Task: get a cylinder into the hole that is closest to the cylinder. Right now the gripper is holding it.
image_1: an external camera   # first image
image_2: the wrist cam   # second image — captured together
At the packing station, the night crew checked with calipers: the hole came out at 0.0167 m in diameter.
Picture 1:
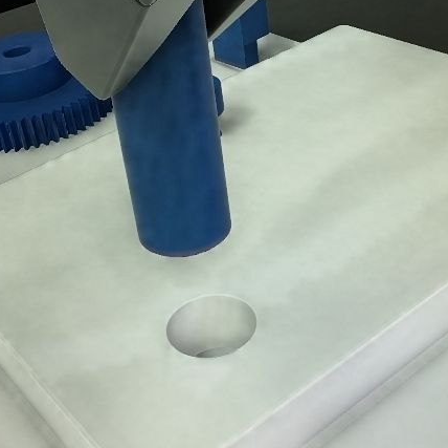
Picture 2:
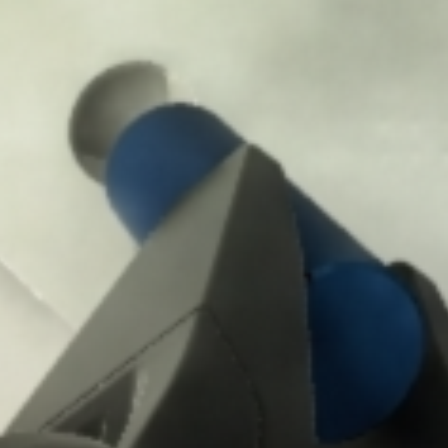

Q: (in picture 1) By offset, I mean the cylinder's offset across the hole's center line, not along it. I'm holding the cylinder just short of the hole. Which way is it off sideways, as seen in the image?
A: Left.

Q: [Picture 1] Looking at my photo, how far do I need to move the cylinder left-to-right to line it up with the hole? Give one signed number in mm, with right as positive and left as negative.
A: +1.6 mm

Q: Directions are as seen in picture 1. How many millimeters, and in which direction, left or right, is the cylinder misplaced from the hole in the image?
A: 1.6 mm, left

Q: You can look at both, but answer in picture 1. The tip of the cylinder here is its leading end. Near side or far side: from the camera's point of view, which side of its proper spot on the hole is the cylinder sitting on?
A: Near side
